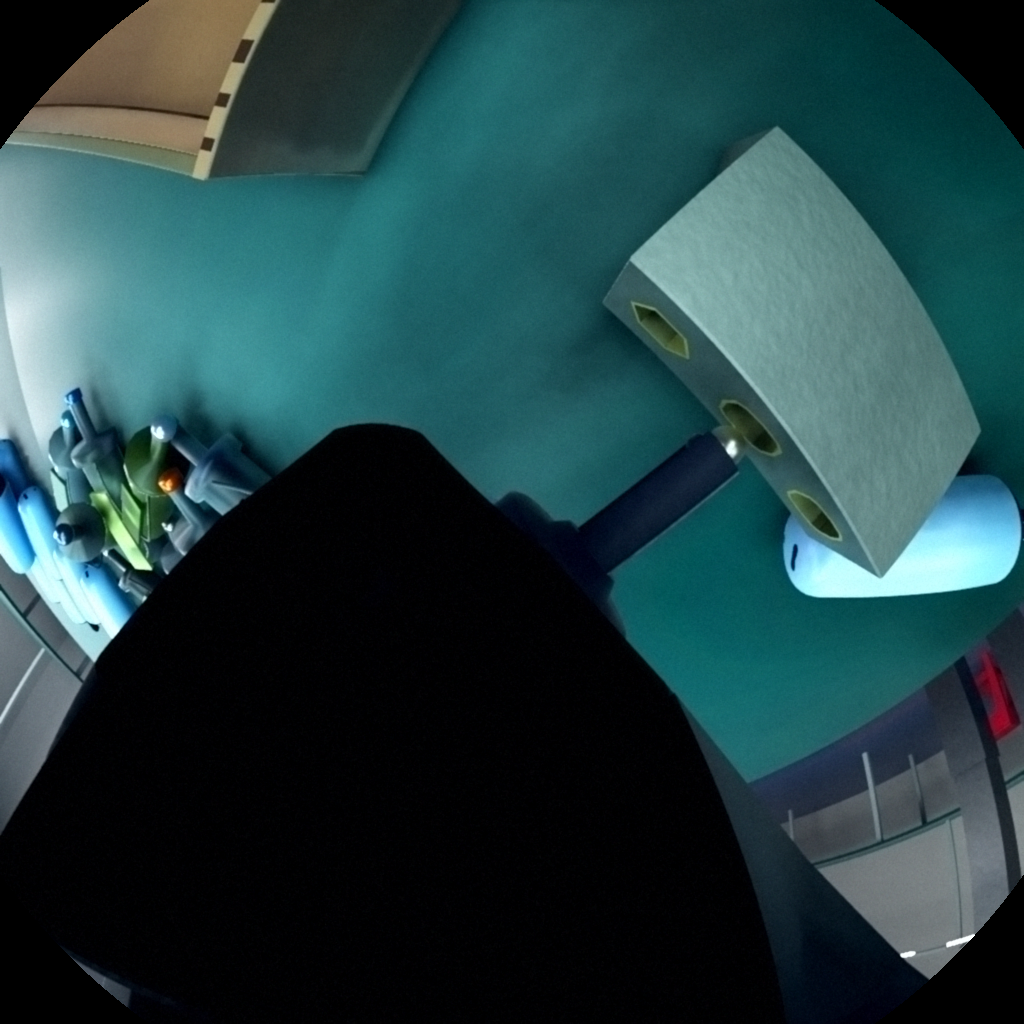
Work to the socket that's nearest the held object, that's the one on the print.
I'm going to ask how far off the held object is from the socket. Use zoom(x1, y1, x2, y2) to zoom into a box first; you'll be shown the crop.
zoom(540, 360, 800, 620)
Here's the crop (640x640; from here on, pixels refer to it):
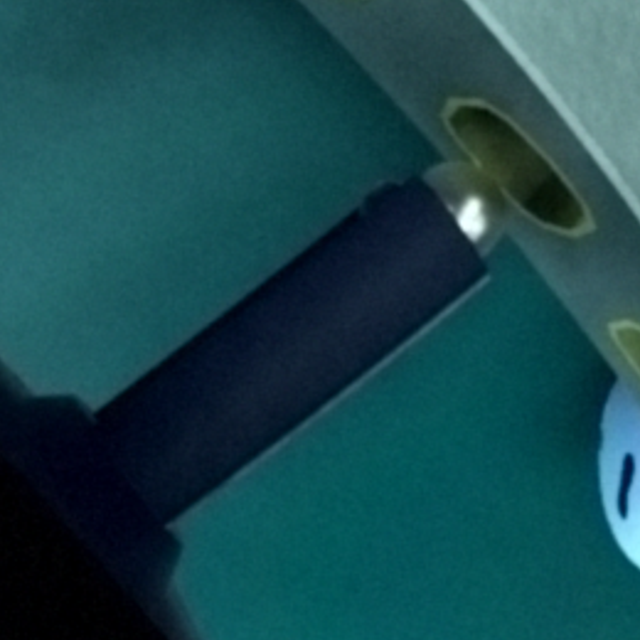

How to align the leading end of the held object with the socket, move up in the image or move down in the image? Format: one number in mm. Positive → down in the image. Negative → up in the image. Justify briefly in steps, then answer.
Leading end at (494, 182), socket at (515, 168)
Gap along the axis ≈ 2.1 mm
Pushed straight in, it lands at (511, 162)
Its miss has a component of 6.7 px up in the image
Scale that way ≈ 13.39 px/mm
Offset = 6.7 / 13.39 = 0.5 mm
Answer: 0.5

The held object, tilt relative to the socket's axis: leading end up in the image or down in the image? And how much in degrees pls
Down, 8°

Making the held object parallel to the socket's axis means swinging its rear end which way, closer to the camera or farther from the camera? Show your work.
If it were straight, the held object would be seen about 74° from end-on
It's seen about 71° from end-on
Its rear end leans 74 - 71 = 3° closer to the camera, so its leading end points farther from the camera
Answer: Farther
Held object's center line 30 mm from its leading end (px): (182, 429)
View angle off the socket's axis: 73°
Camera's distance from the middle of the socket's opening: 8.3 cm
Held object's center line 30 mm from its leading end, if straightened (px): (218, 469)
